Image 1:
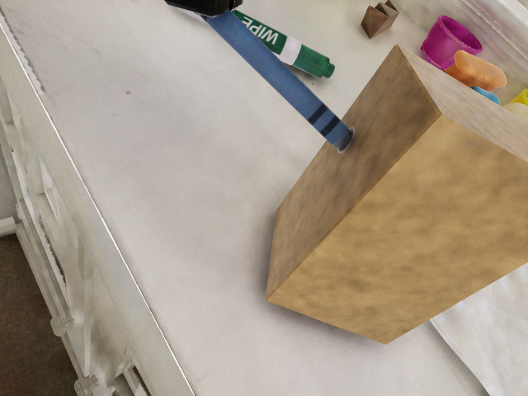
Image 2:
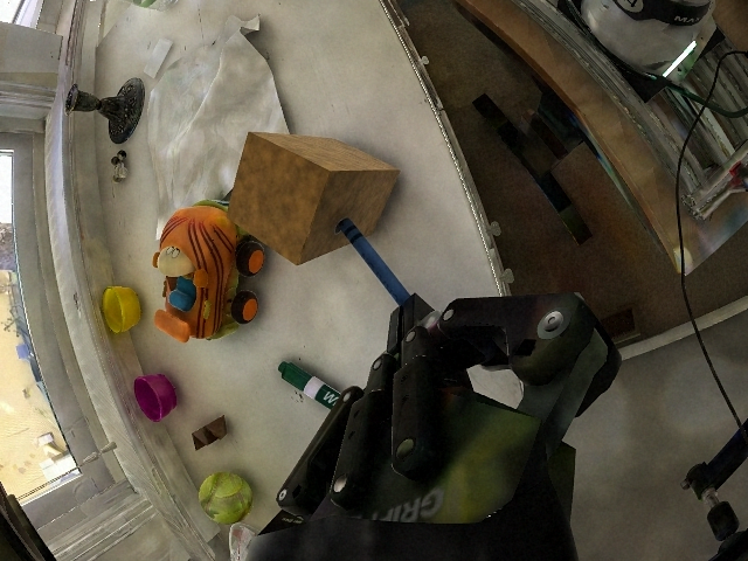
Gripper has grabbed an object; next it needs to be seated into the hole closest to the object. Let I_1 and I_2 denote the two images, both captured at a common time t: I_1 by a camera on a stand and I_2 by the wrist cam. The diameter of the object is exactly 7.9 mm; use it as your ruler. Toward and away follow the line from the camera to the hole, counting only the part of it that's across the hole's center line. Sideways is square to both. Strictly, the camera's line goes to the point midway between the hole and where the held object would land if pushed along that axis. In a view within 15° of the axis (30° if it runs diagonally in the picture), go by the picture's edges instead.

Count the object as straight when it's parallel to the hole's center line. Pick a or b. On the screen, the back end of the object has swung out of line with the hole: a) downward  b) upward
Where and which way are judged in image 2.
a

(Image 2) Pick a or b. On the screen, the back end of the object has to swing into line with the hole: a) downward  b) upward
b

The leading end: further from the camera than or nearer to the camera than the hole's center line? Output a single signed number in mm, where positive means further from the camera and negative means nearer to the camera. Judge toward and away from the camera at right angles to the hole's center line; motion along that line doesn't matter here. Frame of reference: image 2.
-3

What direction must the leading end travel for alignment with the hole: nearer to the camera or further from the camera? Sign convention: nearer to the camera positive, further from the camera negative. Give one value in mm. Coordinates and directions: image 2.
-3

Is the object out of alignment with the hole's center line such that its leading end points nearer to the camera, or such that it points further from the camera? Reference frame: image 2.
further

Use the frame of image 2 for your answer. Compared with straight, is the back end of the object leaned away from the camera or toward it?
Toward the camera

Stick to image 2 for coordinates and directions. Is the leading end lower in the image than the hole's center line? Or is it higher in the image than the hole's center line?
higher

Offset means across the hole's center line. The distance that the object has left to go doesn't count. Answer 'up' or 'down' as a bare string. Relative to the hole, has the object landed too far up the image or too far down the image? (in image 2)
up
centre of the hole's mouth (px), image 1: [345, 140]
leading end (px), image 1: [344, 141]
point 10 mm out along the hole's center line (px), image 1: [321, 127]
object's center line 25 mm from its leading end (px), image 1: [292, 89]
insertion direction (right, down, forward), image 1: [0.90, 0.39, 0.21]
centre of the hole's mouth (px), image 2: [339, 226]
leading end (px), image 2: [343, 222]
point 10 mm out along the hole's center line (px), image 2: [354, 235]
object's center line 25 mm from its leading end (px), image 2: [370, 255]
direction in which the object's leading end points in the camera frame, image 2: [-0.59, -0.77, 0.25]
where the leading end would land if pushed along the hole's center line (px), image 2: [341, 220]
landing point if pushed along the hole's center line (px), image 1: [349, 143]
